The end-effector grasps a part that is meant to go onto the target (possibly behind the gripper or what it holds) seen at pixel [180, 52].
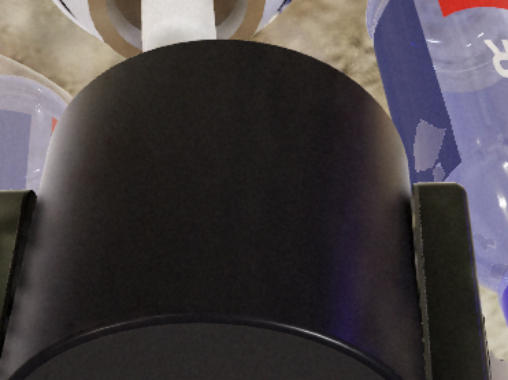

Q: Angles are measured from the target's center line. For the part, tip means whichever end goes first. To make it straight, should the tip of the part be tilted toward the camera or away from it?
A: The tip should be tilted 2° toward the camera.

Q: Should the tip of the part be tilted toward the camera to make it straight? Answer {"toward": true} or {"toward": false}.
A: {"toward": true}

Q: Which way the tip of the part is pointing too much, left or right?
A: It points too much to the right.

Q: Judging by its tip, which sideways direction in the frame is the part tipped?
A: Right

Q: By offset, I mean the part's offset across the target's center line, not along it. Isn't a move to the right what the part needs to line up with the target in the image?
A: No

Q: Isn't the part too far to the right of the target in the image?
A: Yes

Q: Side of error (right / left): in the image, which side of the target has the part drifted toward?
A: Right
